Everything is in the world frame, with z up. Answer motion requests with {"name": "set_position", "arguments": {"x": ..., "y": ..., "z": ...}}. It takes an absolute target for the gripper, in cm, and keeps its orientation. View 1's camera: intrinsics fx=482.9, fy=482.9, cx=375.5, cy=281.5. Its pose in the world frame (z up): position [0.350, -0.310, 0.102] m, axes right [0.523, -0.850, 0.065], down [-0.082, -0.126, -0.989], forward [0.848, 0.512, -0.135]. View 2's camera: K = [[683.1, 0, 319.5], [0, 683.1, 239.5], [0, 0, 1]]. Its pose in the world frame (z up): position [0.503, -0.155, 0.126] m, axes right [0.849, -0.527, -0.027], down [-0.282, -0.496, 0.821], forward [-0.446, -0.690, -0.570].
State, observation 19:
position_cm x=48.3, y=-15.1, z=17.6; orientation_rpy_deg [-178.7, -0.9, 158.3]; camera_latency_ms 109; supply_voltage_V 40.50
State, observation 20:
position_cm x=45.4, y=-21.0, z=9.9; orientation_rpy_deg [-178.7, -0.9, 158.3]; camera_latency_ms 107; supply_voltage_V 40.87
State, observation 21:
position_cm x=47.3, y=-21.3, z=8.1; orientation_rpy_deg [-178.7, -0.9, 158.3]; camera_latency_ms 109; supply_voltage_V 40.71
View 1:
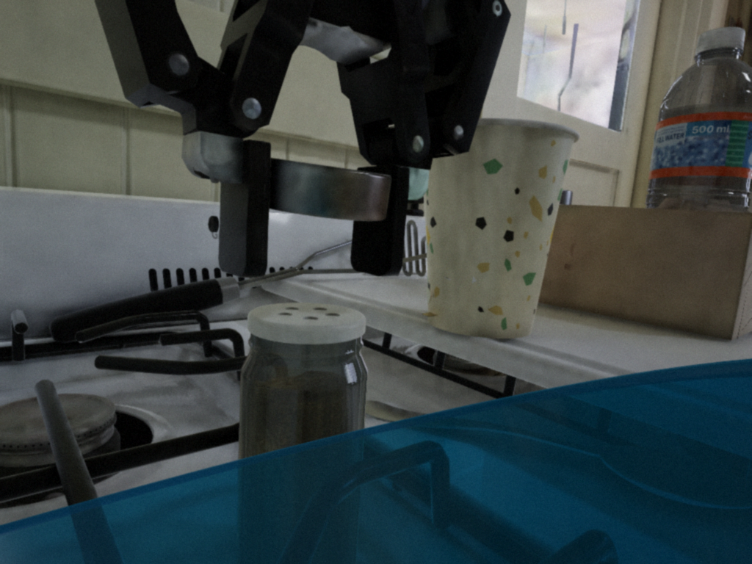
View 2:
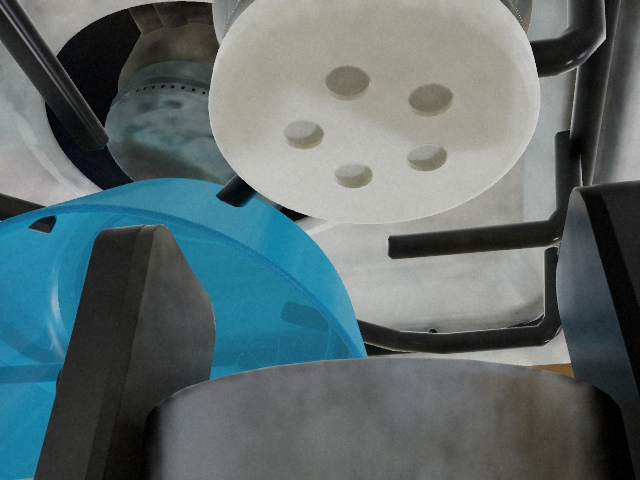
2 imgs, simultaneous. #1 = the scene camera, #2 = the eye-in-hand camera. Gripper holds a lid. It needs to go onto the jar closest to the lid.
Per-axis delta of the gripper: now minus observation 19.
x=-1.0, y=-6.2, z=-9.5
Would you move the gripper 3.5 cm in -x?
{"name": "set_position", "arguments": {"x": 43.8, "y": -21.3, "z": 8.1}}
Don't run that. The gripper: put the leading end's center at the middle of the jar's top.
{"name": "set_position", "arguments": {"x": 47.5, "y": -20.9, "z": 4.7}}
